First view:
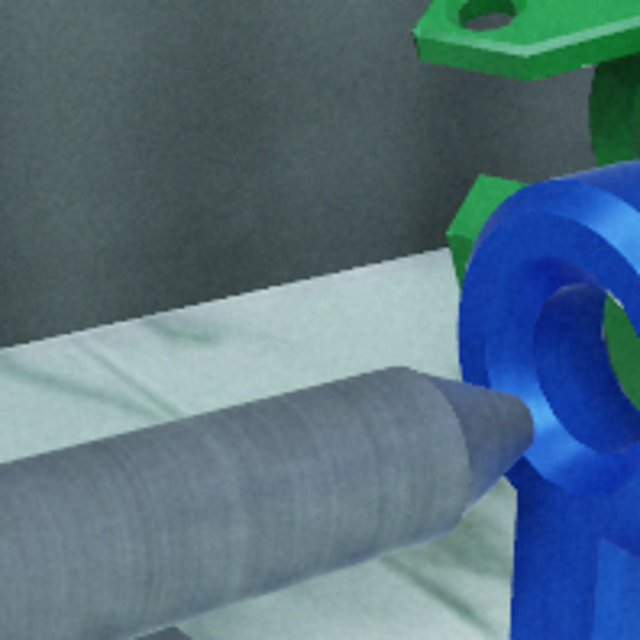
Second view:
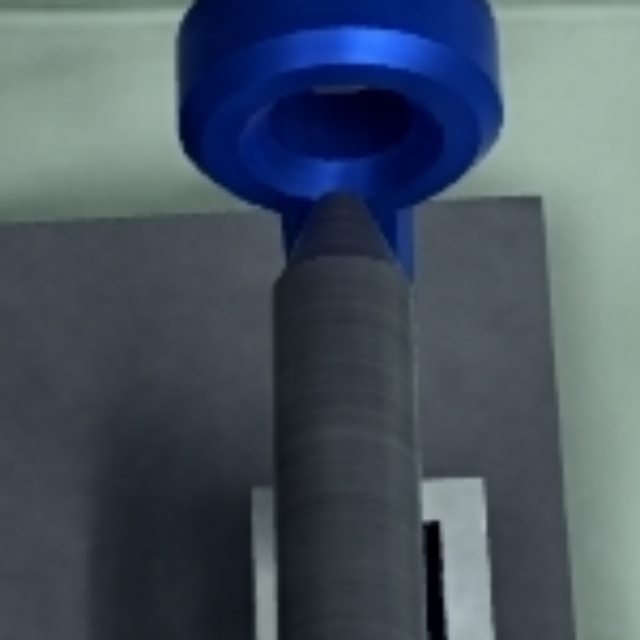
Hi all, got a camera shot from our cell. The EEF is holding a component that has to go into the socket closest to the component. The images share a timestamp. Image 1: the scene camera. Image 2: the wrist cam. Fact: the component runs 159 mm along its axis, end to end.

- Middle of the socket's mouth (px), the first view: (566, 377)
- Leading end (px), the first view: (517, 422)
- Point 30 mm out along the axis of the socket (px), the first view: (199, 501)
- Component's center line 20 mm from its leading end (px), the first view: (276, 492)
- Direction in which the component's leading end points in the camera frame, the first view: [0.66, -0.19, 0.72]
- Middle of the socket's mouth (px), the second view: (341, 145)
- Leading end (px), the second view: (339, 201)
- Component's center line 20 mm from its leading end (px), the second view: (345, 404)
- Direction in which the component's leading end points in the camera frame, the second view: [-0.02, -0.92, 0.40]
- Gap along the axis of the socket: 4 mm
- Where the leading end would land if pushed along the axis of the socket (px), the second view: (337, 161)
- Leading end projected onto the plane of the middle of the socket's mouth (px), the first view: (560, 407)

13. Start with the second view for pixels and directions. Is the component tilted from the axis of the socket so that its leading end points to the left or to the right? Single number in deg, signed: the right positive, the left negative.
1

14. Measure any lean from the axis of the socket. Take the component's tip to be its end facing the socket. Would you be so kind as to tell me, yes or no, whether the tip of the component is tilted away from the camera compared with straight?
Yes

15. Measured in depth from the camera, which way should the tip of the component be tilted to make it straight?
Toward the camera

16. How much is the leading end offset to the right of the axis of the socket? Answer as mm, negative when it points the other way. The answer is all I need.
0

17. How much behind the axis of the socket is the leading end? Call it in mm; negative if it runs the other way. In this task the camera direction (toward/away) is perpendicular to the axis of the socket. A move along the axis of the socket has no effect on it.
3

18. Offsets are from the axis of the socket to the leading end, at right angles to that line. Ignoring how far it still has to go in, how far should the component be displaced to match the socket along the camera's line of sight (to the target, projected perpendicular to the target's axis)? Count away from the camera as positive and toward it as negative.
-3 mm
